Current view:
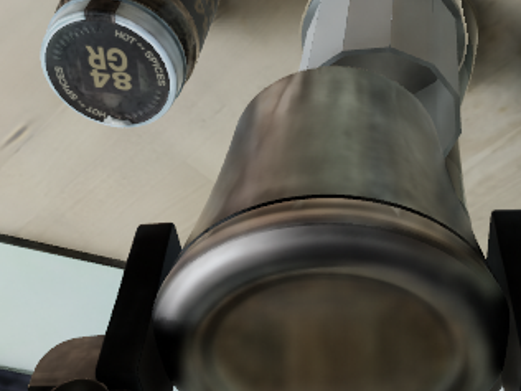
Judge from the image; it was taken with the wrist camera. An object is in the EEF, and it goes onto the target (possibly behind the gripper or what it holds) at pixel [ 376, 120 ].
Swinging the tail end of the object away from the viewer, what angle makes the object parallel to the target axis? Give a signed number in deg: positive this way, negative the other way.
2

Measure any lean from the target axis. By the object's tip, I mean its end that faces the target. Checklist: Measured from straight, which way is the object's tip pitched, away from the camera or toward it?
The tip is pitched 2° away from the camera.

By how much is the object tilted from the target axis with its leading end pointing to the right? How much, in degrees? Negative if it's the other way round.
-4

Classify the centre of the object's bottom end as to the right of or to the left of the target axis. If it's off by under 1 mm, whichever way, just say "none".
Left

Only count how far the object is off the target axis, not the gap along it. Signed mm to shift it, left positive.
-9.0 mm

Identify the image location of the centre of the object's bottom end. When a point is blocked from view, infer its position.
[335, 152]

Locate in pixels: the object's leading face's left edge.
[233, 146]

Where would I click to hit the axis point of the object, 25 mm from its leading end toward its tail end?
[334, 224]

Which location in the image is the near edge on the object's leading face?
[343, 63]

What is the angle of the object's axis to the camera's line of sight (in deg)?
38

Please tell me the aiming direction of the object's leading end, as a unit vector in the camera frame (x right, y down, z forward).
[0.02, -0.66, 0.75]

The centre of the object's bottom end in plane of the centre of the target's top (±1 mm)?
No

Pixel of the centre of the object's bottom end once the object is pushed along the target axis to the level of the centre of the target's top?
[340, 117]

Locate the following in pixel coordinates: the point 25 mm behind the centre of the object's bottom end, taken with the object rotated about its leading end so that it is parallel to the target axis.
[325, 226]

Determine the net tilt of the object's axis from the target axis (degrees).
4
